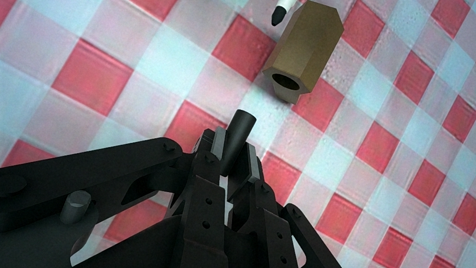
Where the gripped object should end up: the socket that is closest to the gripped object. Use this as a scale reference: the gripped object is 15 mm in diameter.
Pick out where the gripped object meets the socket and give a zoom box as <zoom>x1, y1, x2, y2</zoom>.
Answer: <zoom>170, 0, 350, 180</zoom>
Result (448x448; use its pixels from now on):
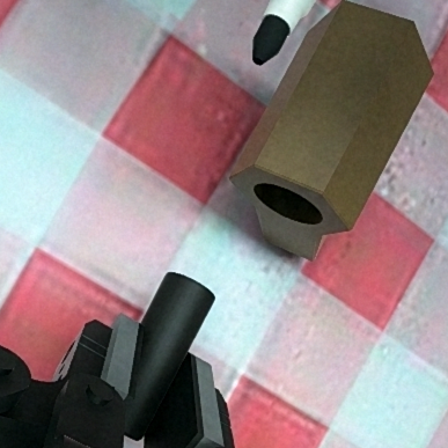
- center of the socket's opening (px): (287, 204)
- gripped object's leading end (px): (190, 286)
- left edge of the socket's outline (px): (253, 187)
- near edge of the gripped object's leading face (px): (193, 278)
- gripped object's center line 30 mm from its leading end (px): (138, 386)
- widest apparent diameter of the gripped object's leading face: 56 px
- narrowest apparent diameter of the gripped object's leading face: 14 px
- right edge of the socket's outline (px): (321, 222)
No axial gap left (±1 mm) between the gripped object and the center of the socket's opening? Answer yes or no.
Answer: no
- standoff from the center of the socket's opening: 32 mm
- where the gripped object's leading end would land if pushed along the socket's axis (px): (246, 182)
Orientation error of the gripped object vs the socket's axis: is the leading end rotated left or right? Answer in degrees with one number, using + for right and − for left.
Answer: -1
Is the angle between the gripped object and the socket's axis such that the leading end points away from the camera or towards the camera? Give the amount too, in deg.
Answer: away, 7 degrees
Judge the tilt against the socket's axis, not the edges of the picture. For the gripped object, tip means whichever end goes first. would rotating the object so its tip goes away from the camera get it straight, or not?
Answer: no
